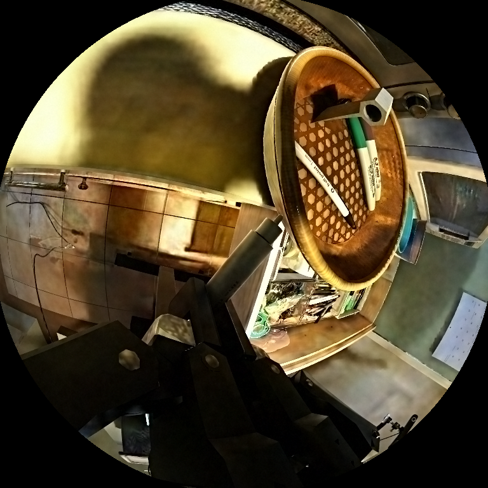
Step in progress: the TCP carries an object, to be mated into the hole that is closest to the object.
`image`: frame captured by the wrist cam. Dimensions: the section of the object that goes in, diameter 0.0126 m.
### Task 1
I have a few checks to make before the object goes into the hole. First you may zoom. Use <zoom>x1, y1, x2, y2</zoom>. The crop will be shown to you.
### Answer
<zoom>200, 80, 460, 340</zoom>
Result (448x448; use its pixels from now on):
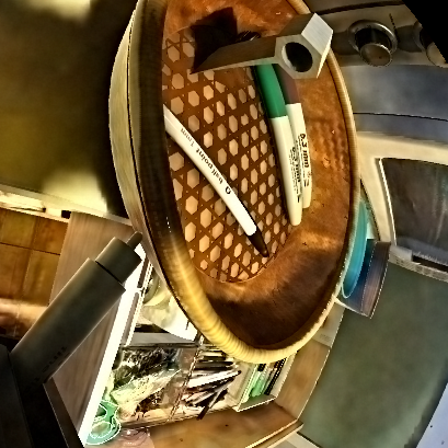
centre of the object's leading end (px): (141, 232)
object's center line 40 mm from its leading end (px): (36, 355)
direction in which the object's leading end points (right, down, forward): [0.65, -0.76, -0.03]
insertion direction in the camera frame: [0.64, -0.77, 0.06]
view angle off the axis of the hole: 26°
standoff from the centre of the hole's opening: 112 mm
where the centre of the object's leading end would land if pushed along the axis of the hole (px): (281, 52)
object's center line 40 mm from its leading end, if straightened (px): (36, 359)

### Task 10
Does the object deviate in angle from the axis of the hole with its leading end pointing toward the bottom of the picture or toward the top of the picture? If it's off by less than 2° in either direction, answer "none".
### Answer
up

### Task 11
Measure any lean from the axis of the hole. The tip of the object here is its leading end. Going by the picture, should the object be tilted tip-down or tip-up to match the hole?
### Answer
tip-down

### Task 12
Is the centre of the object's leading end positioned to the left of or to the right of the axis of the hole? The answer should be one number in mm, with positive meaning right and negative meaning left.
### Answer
-7

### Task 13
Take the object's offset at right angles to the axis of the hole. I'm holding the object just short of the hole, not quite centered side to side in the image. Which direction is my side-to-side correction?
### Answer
Rightward.

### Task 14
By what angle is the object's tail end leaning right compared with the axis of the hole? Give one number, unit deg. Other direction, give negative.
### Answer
-1
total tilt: 5°
